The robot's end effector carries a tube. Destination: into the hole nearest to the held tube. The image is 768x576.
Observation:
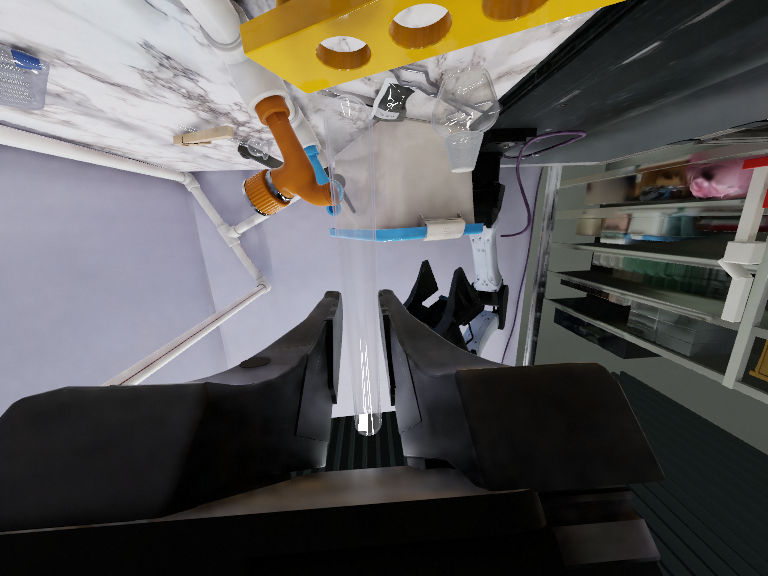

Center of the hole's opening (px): [344, 55]
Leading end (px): [346, 94]
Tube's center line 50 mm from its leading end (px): [355, 223]
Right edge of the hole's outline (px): [371, 55]
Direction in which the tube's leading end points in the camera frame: [-0.01, -0.88, -0.48]
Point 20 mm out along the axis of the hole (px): [348, 110]
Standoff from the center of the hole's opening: 18 mm
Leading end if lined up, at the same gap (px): [347, 106]
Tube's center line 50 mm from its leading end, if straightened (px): [355, 227]
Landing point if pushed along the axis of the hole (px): [342, 37]
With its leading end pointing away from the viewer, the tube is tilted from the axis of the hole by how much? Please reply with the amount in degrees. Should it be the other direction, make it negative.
-15
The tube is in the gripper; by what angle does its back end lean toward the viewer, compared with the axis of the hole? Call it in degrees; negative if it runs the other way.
-15
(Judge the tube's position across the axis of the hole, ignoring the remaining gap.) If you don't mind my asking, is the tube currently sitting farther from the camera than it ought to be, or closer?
closer
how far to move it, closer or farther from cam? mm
farther, 10 mm
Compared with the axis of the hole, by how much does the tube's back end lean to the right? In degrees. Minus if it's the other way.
0
